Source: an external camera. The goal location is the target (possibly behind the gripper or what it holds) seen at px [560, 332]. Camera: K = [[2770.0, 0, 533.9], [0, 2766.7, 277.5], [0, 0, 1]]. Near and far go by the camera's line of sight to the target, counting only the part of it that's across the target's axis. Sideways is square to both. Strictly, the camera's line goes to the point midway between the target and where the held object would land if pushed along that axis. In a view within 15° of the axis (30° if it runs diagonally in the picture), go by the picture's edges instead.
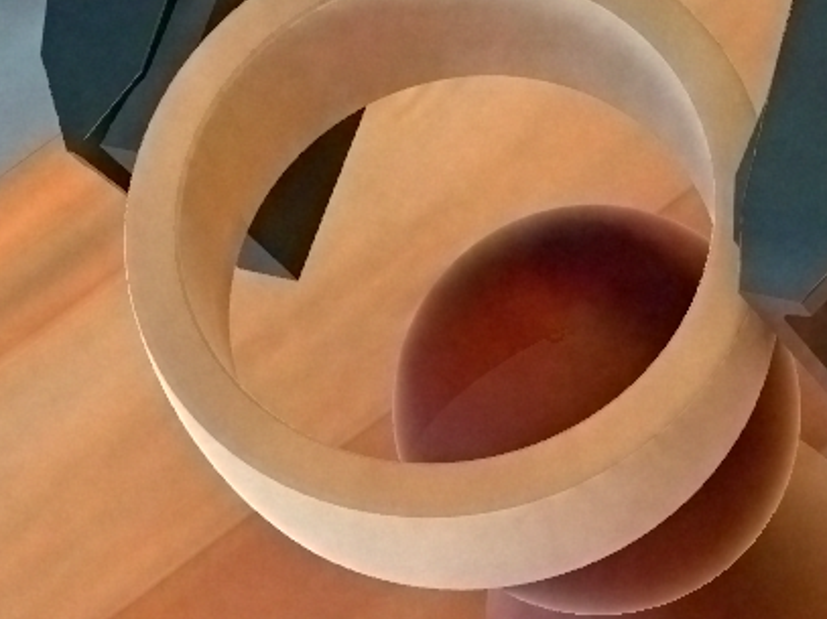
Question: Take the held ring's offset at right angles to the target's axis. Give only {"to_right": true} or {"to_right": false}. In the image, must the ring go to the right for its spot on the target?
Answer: {"to_right": true}
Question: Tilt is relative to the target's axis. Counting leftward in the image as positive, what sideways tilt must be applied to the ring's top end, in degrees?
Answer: 4°
